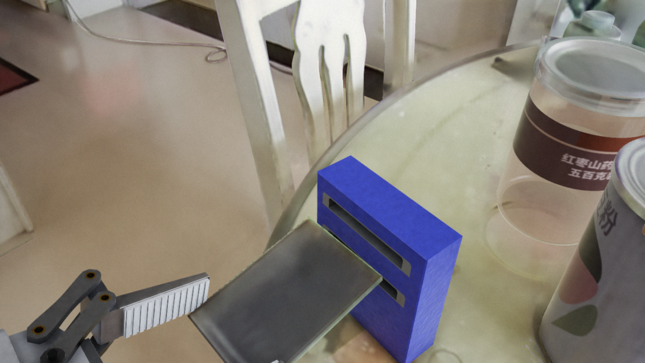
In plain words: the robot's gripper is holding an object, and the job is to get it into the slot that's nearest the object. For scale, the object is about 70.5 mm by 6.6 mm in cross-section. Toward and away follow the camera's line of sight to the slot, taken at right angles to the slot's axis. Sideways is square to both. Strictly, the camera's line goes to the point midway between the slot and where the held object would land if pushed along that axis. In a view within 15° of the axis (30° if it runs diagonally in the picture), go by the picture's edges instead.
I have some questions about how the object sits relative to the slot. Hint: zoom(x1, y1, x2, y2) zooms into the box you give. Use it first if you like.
zoom(100, 43, 420, 363)
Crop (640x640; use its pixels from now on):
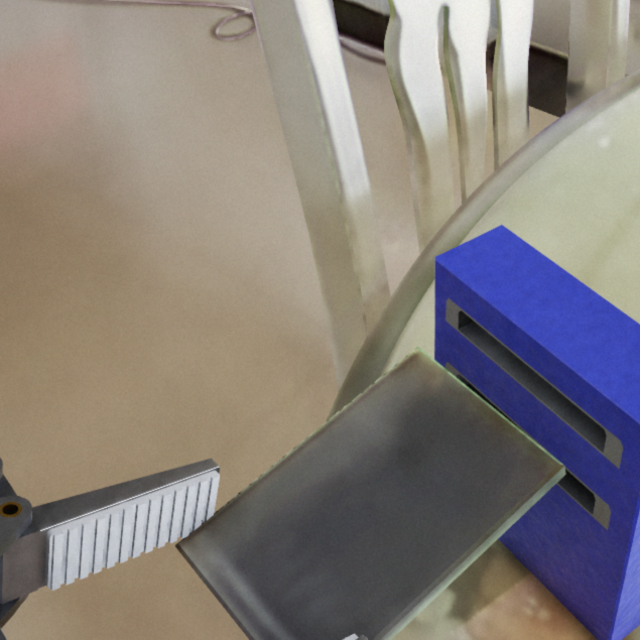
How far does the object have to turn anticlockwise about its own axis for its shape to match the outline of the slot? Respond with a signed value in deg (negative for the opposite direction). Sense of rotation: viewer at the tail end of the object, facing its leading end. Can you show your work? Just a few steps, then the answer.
Across its leading end, its midline runs from (419, 349) to (565, 469)
Matched to the slot, that would run from (419, 350) to (565, 468)
So it's rolled about 1° clockwise
=> 1
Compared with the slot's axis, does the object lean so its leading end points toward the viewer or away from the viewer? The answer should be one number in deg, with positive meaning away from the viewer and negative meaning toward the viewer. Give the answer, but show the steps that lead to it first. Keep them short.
If it were straight, the object would be seen about 62° from end-on
It's seen about 72° from end-on
Its tail end leans 72 - 62 = 10° away from the viewer, so its leading end points toward the viewer
=> -10
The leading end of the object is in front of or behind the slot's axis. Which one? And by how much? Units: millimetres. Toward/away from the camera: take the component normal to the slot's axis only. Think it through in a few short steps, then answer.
Leading end at (487, 405), slot at (526, 376)
Gap along the axis ≈ 17.7 mm
Pushed straight in, it lands at (527, 382)
Its miss has a component of 2.5 px away from the viewer
Scale that way ≈ 1.48 px/mm
Offset = 2.5 / 1.48 = 1.7 mm
=> behind, 1.7 mm
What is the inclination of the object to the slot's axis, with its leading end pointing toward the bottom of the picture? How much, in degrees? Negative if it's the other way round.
-10
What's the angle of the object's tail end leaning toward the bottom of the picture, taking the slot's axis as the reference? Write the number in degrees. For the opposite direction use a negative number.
10
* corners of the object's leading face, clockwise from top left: (417, 344), (564, 463), (566, 474), (420, 355)
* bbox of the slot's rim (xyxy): [458, 308, 607, 453]
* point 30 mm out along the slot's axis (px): (458, 417)
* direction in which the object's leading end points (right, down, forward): [0.73, -0.58, 0.36]
